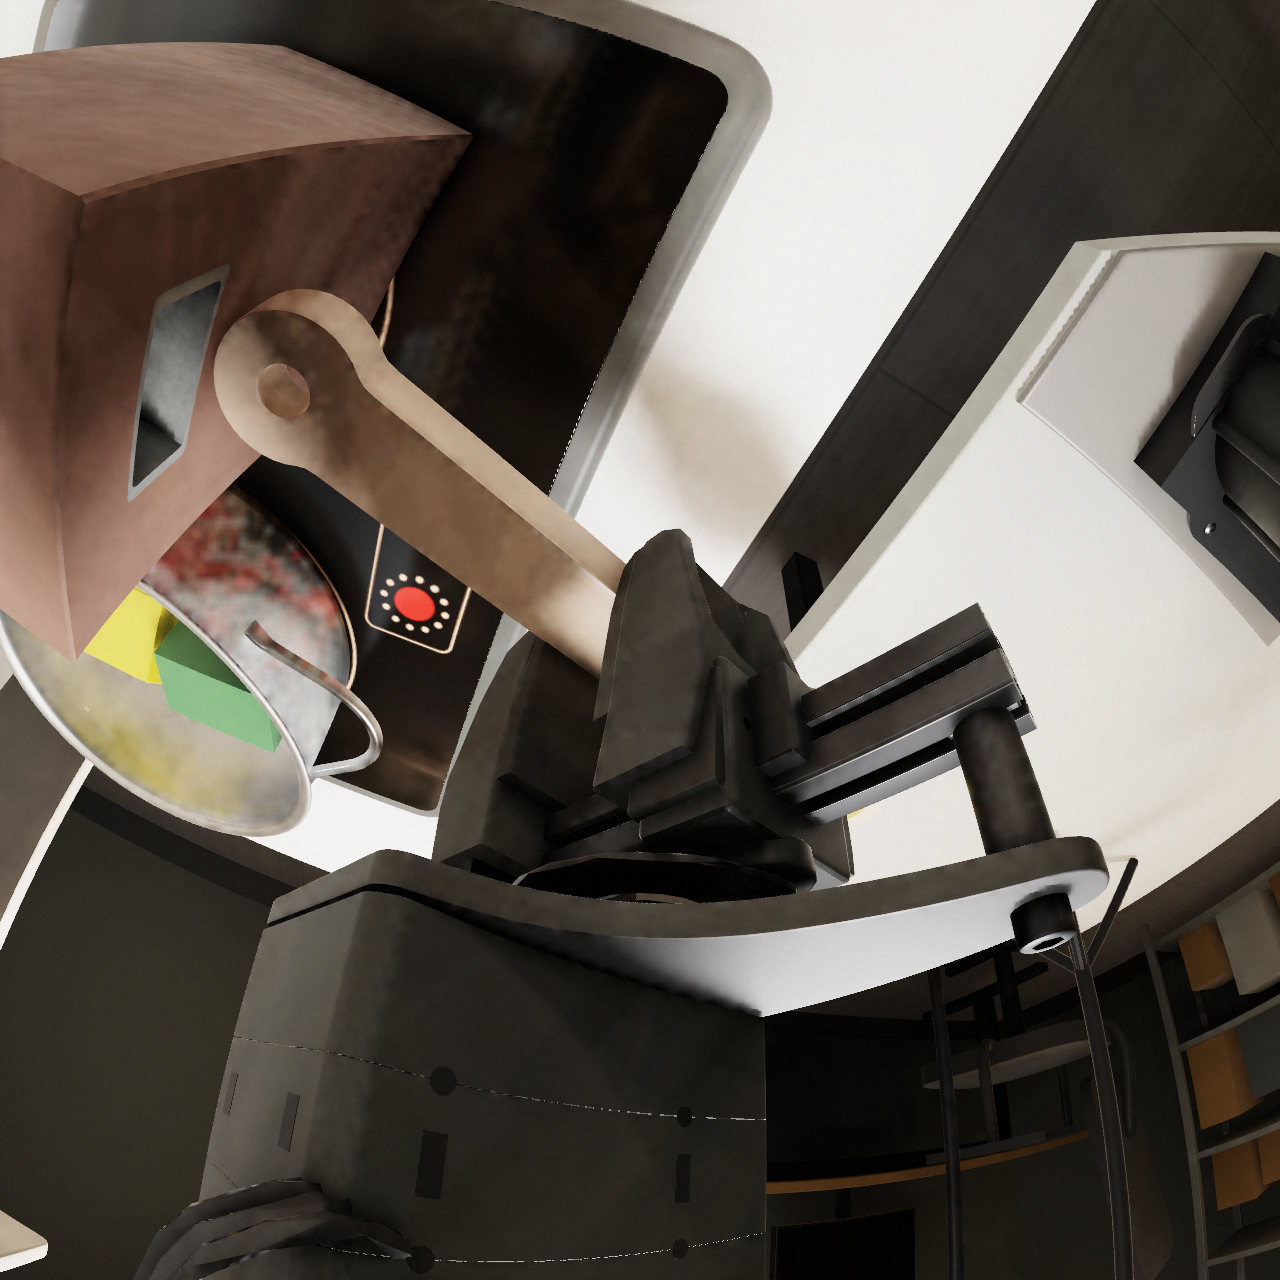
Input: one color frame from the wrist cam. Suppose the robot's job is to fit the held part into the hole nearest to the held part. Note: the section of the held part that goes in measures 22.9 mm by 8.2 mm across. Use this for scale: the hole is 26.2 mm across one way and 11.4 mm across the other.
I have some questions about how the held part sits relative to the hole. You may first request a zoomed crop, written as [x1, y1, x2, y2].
[0, 150, 730, 880]
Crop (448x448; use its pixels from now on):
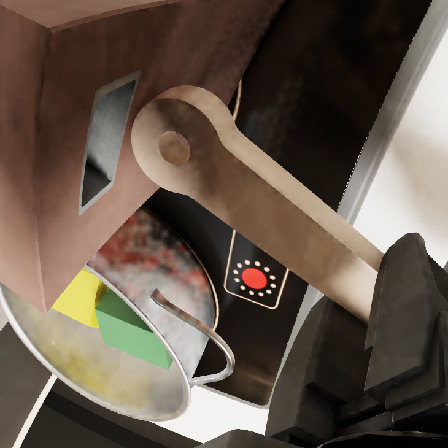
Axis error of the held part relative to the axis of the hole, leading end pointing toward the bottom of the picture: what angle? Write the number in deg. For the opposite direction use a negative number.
-6
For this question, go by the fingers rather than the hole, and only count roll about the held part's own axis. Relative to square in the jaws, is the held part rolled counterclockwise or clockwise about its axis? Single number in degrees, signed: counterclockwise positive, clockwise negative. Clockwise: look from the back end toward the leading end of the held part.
3
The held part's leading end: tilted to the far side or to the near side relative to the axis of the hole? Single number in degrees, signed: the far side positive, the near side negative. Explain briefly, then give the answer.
If it were straight, the held part would be seen about 65° from end-on
It's seen about 75° from end-on
Its back end leans 75 - 65 = 10° to the far side, so its leading end points to the near side
Answer: -10
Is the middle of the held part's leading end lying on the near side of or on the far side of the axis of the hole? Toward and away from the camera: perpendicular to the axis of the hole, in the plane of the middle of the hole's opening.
far side
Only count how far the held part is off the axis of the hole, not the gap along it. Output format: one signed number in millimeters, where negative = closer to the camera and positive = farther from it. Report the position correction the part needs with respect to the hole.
-7.1
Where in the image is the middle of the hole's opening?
(104, 145)
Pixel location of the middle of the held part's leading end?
(144, 110)
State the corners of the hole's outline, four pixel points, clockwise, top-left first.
(97, 98), (136, 78), (112, 181), (80, 208)
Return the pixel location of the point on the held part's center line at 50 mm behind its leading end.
(315, 244)
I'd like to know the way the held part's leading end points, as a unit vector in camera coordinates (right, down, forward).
[-0.68, -0.53, -0.51]
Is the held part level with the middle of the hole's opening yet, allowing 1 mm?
yes
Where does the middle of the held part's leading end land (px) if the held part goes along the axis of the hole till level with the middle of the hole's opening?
(142, 109)
